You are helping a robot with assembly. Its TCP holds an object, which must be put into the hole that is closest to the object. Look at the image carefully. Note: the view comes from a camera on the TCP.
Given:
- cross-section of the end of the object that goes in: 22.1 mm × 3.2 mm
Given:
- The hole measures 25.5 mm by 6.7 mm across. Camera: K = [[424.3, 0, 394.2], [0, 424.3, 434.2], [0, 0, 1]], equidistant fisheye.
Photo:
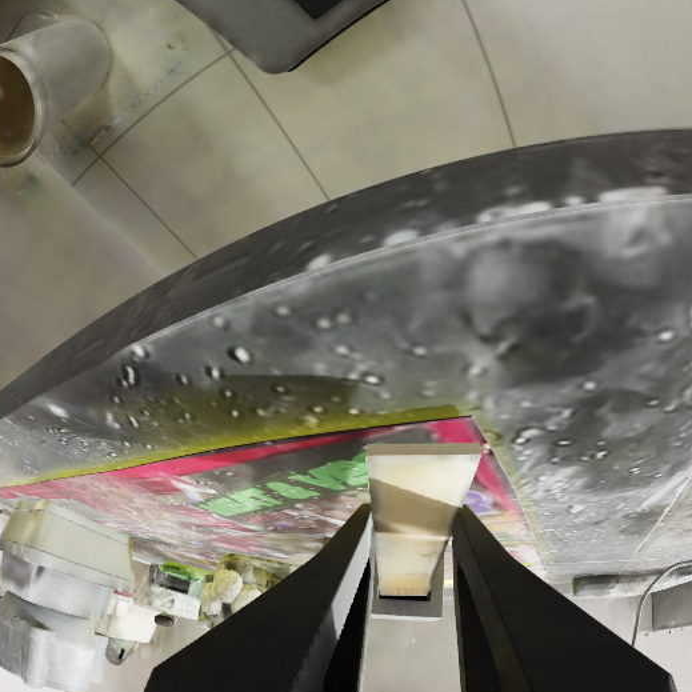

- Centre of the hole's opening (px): [404, 593]
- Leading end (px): [403, 592]
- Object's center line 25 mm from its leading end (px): [405, 580]
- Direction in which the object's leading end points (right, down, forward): [0.00, 0.55, 0.84]
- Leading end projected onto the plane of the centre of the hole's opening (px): [403, 593]
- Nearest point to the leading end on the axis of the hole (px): [404, 592]

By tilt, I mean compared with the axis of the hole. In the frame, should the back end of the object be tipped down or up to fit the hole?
down

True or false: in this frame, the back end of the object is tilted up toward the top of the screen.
True

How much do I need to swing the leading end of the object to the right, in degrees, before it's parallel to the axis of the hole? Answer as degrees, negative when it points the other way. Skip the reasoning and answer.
0

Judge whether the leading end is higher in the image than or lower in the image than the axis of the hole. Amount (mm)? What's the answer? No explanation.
0.0 mm
